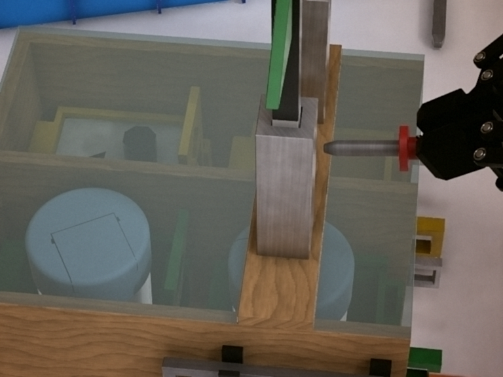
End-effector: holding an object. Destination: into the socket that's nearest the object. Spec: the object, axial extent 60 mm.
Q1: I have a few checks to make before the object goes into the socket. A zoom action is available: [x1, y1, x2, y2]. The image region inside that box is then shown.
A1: [300, 90, 410, 200]
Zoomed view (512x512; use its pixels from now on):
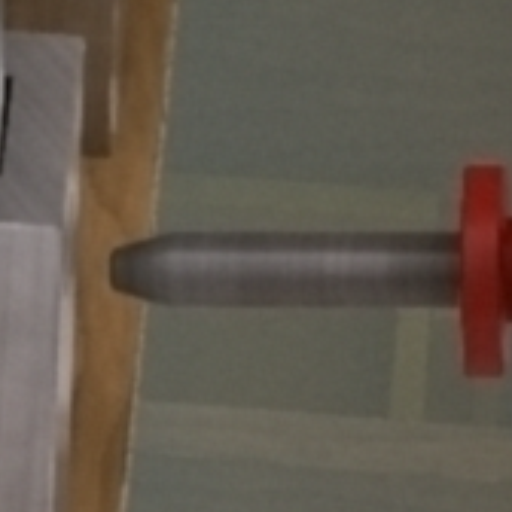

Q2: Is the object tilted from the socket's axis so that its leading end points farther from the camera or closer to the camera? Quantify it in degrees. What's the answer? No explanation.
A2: Farther, 5°

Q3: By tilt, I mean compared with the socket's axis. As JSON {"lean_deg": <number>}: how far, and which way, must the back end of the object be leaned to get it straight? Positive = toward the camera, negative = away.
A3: {"lean_deg": -5}

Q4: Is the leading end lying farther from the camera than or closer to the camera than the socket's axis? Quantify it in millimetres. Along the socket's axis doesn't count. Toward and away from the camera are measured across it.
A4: Unclear from this view: somewhere between 10.0 mm closer and 15.0 mm farther. I'd look again from closer, or from another side.

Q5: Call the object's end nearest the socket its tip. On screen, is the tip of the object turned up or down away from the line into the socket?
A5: down

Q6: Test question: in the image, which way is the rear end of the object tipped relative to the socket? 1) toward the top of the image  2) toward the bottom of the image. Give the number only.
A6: 1

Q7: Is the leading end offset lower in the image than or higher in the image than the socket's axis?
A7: Lower

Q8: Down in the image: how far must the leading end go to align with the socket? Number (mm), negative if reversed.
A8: -2.1

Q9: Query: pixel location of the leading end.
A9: [110, 269]

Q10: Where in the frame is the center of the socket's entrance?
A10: [68, 238]

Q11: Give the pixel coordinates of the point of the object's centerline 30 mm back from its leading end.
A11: [506, 269]

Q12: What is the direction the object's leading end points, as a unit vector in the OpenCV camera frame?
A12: [-0.99, 0.00, 0.17]

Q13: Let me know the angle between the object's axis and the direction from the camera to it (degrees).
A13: 83°

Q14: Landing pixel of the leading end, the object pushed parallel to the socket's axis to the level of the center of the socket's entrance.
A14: [68, 266]

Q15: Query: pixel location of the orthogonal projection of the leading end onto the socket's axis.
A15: [111, 242]
